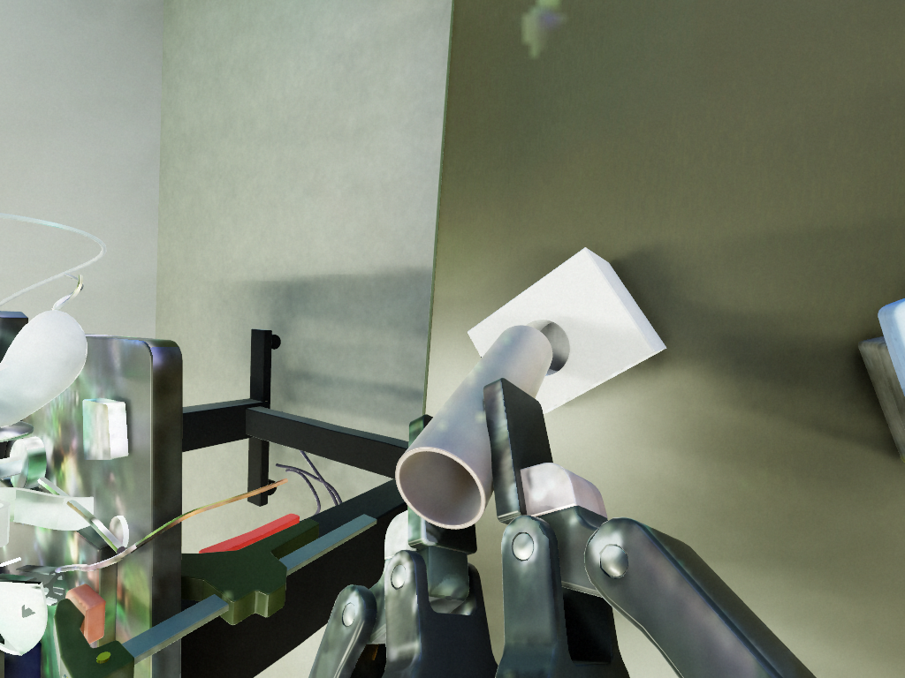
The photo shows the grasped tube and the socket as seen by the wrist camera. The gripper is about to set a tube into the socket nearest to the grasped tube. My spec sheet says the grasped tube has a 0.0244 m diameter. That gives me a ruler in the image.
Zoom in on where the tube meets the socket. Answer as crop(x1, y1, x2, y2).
crop(370, 250, 610, 490)
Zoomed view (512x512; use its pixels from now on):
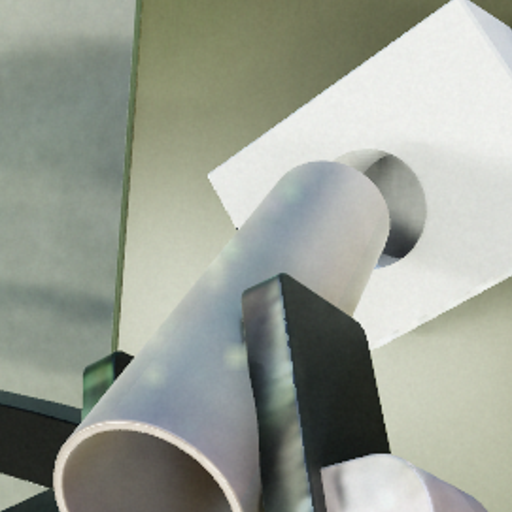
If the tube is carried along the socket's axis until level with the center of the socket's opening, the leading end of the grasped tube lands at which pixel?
[360, 214]
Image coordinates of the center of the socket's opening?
[366, 209]
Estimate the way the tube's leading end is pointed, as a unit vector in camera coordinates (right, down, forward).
[0.38, -0.35, 0.86]
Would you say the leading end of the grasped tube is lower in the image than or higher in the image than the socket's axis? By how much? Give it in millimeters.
Lower, 1.1 mm
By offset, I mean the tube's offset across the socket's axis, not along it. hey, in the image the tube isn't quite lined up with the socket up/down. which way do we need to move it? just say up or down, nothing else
up
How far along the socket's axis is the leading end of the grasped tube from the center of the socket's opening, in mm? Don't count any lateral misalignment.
18.5 mm
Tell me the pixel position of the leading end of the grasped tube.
[327, 218]
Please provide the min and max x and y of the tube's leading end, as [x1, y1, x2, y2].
[268, 160, 389, 273]
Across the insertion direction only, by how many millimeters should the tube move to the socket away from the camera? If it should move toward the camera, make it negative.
-1.5 mm
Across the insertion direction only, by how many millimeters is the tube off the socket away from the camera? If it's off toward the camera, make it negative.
+1.5 mm
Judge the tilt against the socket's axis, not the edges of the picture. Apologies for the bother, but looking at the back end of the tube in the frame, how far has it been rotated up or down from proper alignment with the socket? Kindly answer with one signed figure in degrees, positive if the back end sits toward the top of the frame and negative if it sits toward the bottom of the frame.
-21°
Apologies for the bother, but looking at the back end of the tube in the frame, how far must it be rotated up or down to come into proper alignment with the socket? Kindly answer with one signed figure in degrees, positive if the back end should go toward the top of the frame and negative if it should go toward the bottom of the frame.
+21°
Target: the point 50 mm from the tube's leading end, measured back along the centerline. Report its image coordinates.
[249, 343]
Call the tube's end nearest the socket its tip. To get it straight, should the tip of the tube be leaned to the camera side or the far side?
Lean it 5° to the camera side.
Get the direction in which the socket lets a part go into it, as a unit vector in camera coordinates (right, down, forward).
[0.52, -0.01, 0.85]
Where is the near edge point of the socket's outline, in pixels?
[426, 203]
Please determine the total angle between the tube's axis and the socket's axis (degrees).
21 deg
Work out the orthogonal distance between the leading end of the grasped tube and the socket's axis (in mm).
1.9 mm
